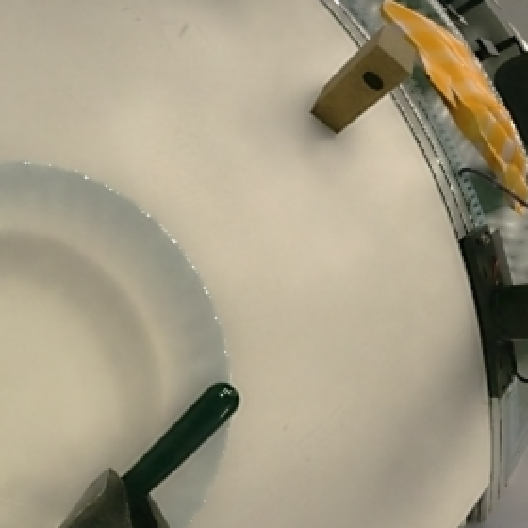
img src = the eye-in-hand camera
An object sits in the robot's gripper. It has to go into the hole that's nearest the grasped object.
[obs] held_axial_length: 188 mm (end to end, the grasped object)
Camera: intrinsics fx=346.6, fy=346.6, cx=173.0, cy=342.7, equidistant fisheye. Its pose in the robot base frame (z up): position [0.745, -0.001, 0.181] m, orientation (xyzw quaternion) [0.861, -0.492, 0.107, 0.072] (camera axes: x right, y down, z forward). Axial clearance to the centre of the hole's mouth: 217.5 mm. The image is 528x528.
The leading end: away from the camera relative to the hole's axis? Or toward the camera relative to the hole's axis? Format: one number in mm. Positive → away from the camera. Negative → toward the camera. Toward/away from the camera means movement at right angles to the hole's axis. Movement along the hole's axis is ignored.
0.1
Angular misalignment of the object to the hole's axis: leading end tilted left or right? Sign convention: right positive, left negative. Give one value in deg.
15
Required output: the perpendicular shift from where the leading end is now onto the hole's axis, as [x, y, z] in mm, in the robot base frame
[0.0, -0.3, 0.2]
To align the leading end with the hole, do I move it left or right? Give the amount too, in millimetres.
right, 0.4 mm
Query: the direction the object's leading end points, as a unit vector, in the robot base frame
[0.96, -0.24, 0.12]
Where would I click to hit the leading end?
[234, 387]
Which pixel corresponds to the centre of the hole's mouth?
[373, 81]
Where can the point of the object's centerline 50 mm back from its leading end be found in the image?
[141, 478]
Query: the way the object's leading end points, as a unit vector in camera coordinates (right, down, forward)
[0.70, -0.71, 0.05]
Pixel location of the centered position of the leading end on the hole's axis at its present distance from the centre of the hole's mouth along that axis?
[234, 387]
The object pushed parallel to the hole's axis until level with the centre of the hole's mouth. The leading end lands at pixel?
[372, 80]
